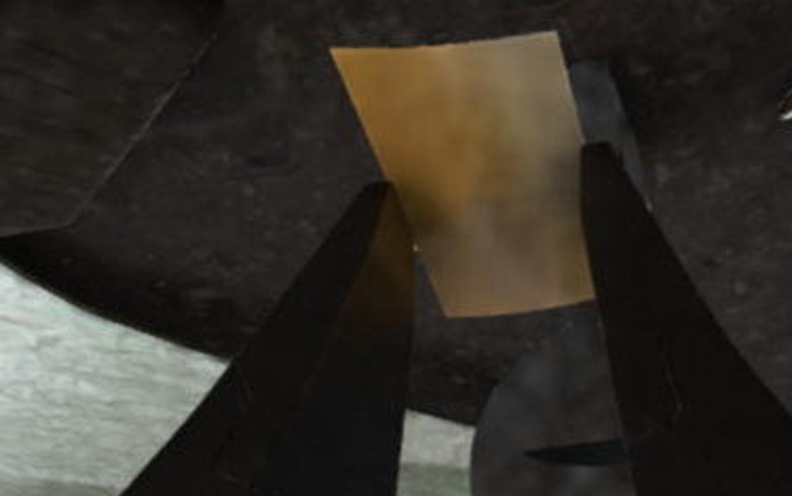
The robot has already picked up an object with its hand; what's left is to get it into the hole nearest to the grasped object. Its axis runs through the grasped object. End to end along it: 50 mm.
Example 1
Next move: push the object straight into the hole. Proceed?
Not yet. Swing the object's back end 18° down in the image, pivoting on its leading end. Shift the object 6.9 mm right and 15.5 mm down in the image. Then push it straight in.
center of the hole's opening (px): (617, 451)
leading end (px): (533, 310)
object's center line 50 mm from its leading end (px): (419, 30)
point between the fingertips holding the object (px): (498, 173)
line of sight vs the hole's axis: 23°
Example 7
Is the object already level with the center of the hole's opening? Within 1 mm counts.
no
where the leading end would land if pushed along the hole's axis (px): (569, 367)
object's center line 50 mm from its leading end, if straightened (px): (410, 113)
